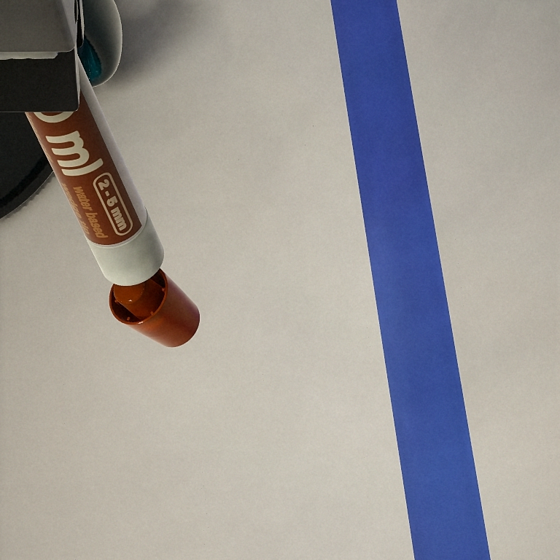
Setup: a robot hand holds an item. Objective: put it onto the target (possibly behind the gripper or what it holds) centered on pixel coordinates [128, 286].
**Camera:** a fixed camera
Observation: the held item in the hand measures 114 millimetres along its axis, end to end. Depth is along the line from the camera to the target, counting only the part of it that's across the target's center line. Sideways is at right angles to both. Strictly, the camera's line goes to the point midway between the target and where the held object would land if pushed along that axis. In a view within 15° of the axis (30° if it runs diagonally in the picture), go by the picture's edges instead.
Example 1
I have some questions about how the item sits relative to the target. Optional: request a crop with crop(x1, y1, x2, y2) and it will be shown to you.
crop(30, 150, 190, 310)
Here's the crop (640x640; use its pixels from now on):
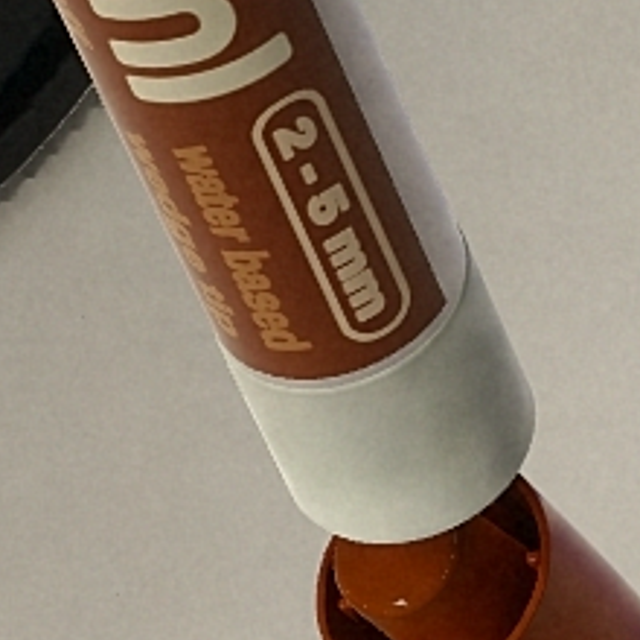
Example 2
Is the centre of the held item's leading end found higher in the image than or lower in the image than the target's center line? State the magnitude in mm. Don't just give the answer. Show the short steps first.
Leading end at [411, 442], target at [393, 544]
Gap along the axis ≈ 4.3 mm
Pushed straight on, it lands at [442, 466]
Its miss has a component of 92.4 px up in the image
Scale that way ≈ 14.87 px/mm
Offset = 92.4 / 14.87 = 6.2 mm
Final answer: higher, 6.2 mm
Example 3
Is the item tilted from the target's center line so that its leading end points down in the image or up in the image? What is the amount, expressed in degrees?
down, 18 deg
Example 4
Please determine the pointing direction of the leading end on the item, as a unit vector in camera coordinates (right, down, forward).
[0.23, 0.61, 0.76]
